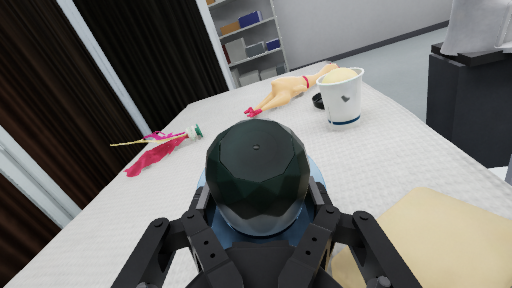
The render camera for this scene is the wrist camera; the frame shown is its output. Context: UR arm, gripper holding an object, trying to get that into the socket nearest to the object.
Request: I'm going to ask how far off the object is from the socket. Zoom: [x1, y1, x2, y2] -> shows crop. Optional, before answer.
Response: [160, 138, 310, 288]
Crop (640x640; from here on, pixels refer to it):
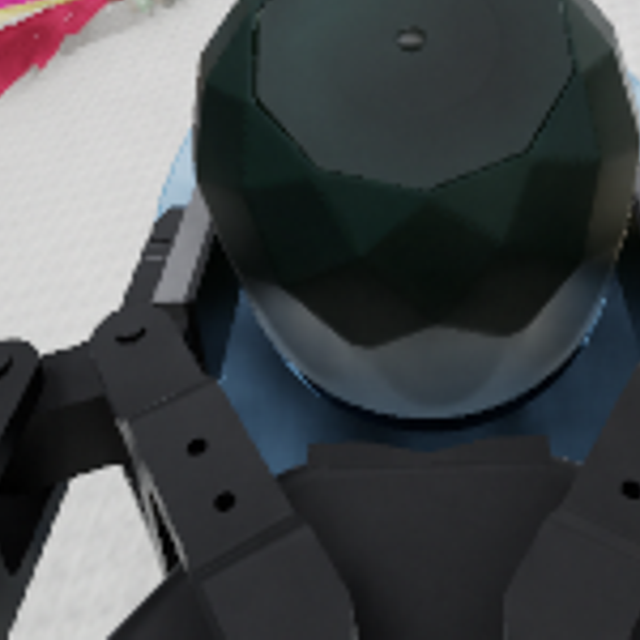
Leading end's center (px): [426, 216]
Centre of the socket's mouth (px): [428, 234]
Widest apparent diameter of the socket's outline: 364 px
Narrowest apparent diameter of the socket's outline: 360 px
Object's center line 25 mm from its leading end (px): [420, 163]
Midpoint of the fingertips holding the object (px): [425, 204]
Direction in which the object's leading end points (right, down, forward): [0.05, 0.55, 0.83]
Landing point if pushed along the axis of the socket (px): [427, 230]
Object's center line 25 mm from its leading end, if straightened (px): [421, 177]
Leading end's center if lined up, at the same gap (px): [426, 221]
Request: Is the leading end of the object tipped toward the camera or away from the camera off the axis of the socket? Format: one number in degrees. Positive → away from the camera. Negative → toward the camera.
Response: -5.9
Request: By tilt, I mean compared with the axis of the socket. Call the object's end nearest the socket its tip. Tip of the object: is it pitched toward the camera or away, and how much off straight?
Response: Toward, 5.9°
